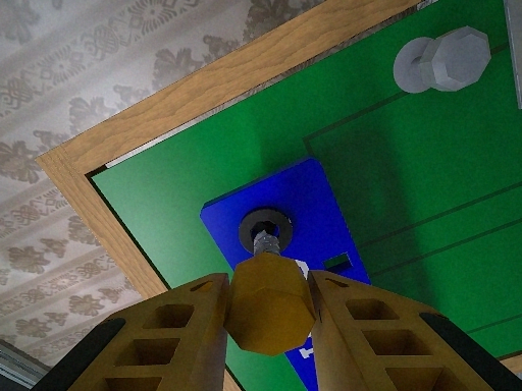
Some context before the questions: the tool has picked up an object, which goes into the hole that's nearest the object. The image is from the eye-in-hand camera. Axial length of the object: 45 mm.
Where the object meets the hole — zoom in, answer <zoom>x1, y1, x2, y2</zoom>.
<zoom>180, 180, 300, 300</zoom>
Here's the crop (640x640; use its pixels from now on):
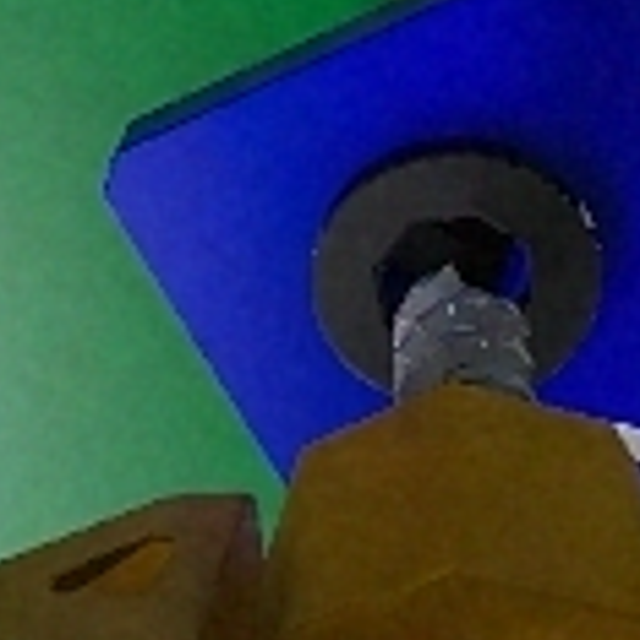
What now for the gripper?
It's lined up and straight, so guide it straight in.
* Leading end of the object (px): (460, 316)
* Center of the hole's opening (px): (456, 286)
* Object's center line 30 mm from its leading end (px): (470, 573)
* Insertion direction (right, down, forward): [0.00, -0.36, 0.93]
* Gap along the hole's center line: 6 mm
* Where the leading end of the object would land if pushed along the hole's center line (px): (458, 282)
